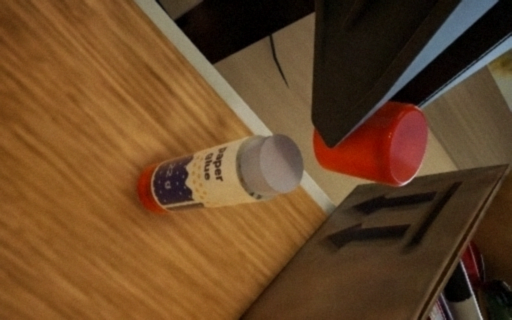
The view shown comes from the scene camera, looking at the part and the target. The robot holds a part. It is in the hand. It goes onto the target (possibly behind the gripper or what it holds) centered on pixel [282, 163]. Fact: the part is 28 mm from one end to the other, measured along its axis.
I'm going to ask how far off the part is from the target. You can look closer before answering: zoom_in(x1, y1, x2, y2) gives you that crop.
zoom_in(210, 30, 450, 270)
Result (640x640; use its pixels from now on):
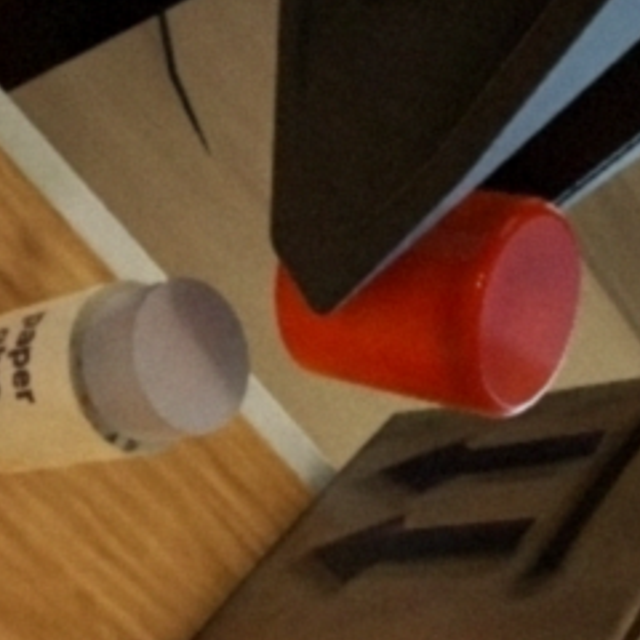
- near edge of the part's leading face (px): (273, 290)
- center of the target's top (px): (193, 355)
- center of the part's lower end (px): (339, 275)
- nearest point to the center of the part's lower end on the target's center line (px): (294, 333)
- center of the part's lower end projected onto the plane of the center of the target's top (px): (238, 301)
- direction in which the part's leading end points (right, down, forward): [-0.69, -0.19, 0.70]
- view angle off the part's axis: 54°
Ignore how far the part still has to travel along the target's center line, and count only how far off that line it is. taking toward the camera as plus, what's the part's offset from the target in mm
-11.3 mm
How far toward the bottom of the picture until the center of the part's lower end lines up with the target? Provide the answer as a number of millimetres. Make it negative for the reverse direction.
5.9
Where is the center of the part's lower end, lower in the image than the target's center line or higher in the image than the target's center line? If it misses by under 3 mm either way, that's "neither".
higher
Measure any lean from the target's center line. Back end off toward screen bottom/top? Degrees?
Toward screen bottom, 20°
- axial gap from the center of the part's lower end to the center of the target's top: 18.7 mm
